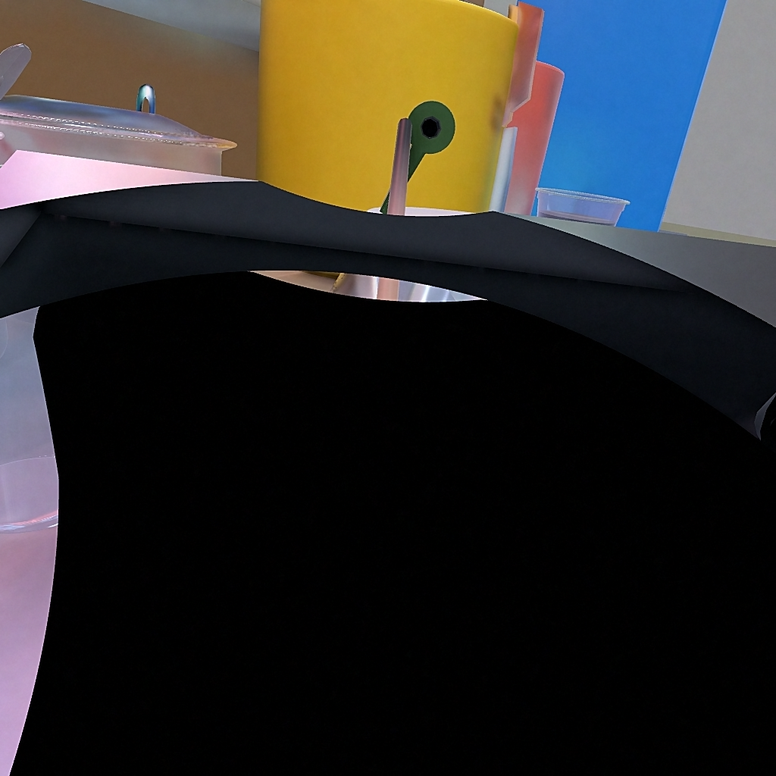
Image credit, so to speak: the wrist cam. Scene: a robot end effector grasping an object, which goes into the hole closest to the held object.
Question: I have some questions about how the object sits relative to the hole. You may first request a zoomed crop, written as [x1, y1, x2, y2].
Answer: [310, 60, 440, 190]
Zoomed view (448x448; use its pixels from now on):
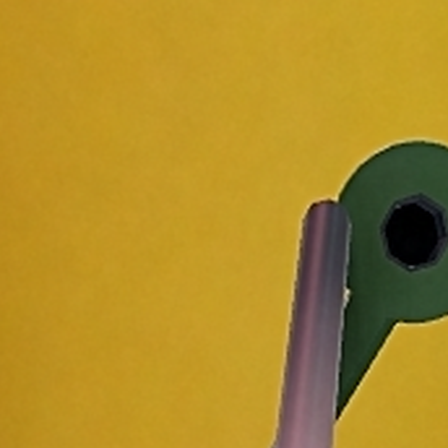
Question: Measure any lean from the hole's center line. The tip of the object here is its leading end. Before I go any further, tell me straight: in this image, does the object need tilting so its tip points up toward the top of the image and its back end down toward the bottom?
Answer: No
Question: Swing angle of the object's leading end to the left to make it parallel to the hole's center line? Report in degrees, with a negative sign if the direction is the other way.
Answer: 3
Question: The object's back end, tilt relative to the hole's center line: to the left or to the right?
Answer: Left
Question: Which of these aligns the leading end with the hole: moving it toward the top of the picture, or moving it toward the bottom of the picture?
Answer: Down
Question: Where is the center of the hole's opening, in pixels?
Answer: (415, 233)
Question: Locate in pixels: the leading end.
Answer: (327, 221)
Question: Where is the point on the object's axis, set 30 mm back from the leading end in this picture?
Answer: (309, 397)
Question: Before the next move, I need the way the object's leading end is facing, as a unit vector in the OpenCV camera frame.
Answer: [0.07, -0.80, 0.60]
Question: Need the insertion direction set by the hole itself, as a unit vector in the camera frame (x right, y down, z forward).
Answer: [0.02, -0.39, 0.92]
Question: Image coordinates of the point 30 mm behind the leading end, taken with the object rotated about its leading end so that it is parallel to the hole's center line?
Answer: (329, 214)
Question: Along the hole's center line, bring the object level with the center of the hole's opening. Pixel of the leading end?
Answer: (326, 222)
